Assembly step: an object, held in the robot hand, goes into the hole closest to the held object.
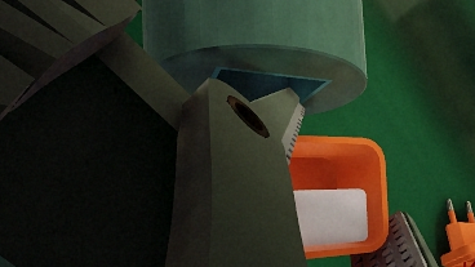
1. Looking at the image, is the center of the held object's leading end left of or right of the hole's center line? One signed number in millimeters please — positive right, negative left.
15
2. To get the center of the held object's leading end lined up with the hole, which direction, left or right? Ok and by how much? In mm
15 mm left
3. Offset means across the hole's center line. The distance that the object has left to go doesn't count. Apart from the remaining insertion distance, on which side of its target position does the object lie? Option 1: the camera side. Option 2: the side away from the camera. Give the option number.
1
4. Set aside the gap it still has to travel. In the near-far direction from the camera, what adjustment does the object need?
Move it farther from the camera.
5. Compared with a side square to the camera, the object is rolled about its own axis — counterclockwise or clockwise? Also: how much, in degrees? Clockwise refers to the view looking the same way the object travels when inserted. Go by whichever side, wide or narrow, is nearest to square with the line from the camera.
22° clockwise
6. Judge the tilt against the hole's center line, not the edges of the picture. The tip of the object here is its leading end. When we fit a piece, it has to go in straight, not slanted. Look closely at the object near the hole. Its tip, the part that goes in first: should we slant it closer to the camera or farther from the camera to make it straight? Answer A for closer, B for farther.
B
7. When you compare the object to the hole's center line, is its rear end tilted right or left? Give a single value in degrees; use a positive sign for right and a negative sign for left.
-1
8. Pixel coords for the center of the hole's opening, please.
(261, 92)
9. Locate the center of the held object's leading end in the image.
(311, 145)
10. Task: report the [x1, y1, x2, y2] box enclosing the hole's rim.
[202, 69, 326, 109]
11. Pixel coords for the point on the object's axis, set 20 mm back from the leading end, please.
(314, 210)
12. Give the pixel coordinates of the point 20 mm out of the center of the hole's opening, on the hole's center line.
(264, 149)
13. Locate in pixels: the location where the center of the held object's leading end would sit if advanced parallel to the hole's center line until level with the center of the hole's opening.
(307, 77)
